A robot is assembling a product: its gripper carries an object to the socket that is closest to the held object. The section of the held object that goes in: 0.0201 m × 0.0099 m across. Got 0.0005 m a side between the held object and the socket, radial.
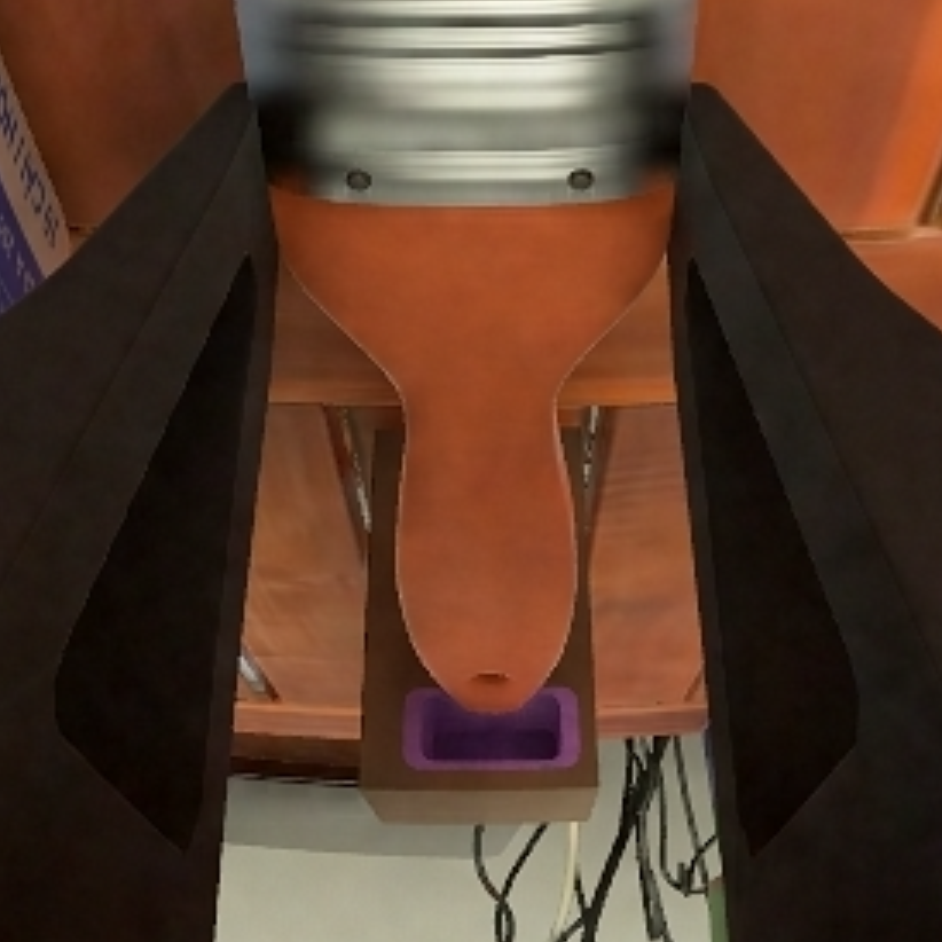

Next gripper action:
Swing the object's rear end 8.7 degrees toward the bottom of the picture, pivoting on its leading end. Move the object 4.3 mm toward the bottom of the picture. Then guide it straight in.
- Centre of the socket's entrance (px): [491, 728]
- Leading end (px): [492, 694]
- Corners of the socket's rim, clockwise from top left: [421, 696], [560, 694], [562, 759], [420, 761]
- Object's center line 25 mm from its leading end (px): [489, 627]
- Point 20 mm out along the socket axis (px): [488, 699]
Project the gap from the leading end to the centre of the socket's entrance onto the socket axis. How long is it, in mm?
Can't tell exactly from nearly end-on: about 0 to 23 mm. A side view would help.
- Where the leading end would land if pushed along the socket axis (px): [493, 703]
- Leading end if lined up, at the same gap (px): [490, 720]
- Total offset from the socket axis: 4.3 mm
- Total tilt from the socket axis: 8.7 degrees
